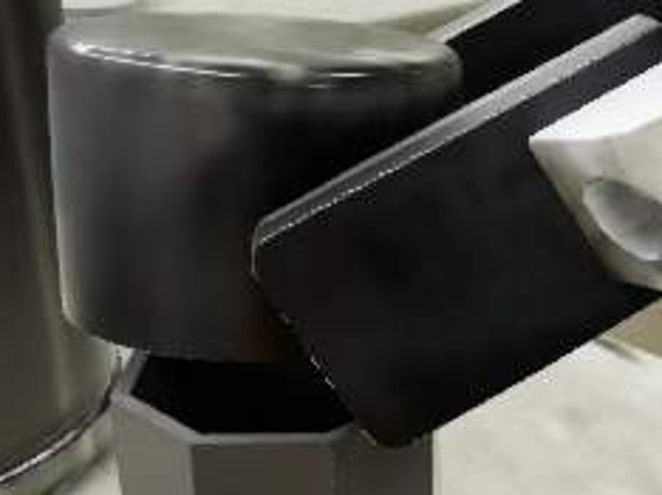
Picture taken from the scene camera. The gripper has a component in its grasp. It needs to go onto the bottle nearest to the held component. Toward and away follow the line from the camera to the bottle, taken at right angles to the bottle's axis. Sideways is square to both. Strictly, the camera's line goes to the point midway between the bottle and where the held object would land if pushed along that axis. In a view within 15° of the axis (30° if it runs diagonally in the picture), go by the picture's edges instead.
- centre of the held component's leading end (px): [272, 303]
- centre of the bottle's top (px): [283, 367]
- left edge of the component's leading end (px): [62, 306]
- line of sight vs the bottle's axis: 62°
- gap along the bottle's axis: 4.9 mm
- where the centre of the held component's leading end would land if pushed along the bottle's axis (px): [276, 350]
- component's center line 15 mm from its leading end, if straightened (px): [262, 149]
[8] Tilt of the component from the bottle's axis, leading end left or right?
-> left
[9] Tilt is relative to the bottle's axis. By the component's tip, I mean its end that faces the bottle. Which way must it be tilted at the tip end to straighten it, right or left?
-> right
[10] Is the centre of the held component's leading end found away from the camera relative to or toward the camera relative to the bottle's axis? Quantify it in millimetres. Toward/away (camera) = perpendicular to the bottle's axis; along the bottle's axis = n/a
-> away, 3.6 mm
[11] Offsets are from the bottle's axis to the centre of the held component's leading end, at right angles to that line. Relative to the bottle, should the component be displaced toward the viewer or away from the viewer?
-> Toward the viewer
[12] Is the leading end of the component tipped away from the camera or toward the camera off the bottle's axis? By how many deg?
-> toward, 8°
